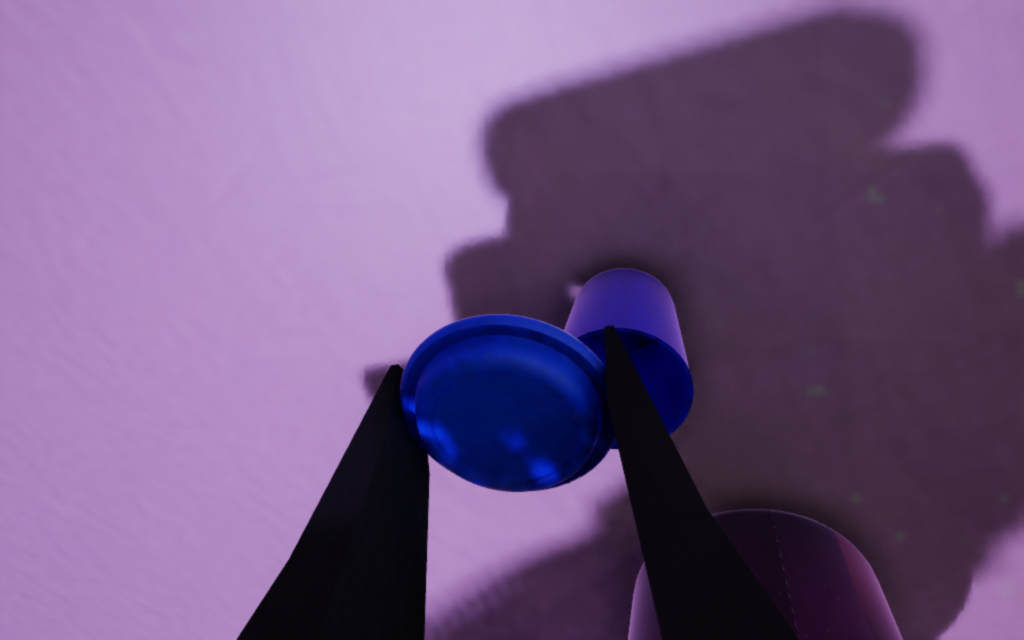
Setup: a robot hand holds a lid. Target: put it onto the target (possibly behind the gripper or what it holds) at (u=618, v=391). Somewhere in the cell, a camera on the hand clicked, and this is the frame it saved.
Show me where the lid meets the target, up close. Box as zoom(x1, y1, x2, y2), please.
zoom(290, 0, 900, 610)
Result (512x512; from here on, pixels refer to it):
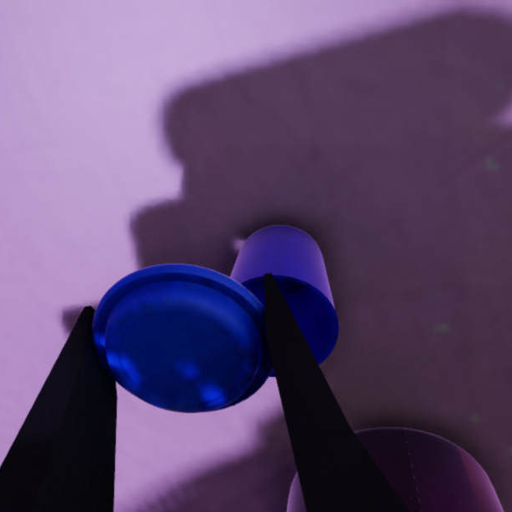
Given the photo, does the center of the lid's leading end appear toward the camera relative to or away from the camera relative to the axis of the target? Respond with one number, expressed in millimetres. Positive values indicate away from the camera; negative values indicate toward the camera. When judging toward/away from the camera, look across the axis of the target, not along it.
-13.3
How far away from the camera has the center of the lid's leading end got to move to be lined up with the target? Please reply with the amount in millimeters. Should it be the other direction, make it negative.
13.3
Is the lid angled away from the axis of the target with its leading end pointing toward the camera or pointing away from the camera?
Toward
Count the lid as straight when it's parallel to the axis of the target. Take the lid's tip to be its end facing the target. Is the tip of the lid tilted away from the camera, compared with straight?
No
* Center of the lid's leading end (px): [184, 338]
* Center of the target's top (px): [275, 328]
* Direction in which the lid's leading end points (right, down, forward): [0.15, -0.55, 0.82]
